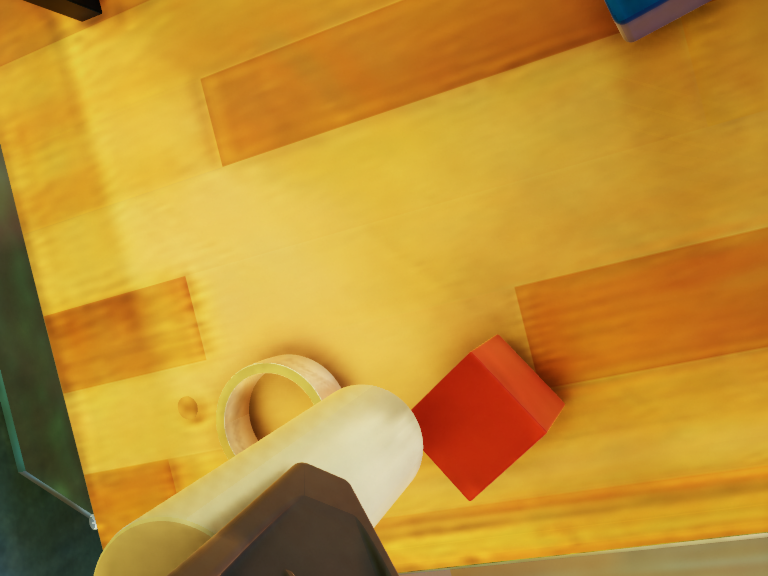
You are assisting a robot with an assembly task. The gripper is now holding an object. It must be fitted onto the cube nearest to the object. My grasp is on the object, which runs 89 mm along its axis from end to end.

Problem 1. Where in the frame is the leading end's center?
[367, 441]

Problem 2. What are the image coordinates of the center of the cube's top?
[469, 427]

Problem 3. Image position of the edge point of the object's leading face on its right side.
[424, 446]

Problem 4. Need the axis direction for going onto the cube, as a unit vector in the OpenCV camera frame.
[0.36, -0.09, 0.93]

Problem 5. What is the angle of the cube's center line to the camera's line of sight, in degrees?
21°

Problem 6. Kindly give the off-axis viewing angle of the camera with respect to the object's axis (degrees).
25°

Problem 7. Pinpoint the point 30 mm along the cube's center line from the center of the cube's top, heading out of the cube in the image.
[433, 460]

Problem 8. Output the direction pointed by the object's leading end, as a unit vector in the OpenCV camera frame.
[0.29, -0.11, 0.95]

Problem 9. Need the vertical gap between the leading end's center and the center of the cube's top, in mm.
20.6 mm

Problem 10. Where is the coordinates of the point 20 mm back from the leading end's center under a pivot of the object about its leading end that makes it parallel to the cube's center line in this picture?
[332, 464]

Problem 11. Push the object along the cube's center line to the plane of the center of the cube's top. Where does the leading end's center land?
[396, 421]

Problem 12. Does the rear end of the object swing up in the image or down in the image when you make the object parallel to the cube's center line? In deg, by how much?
up, 1°

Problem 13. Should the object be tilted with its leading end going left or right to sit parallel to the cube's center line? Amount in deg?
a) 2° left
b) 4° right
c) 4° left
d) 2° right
b

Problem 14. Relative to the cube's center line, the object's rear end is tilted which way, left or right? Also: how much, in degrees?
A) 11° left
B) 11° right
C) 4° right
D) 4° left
C
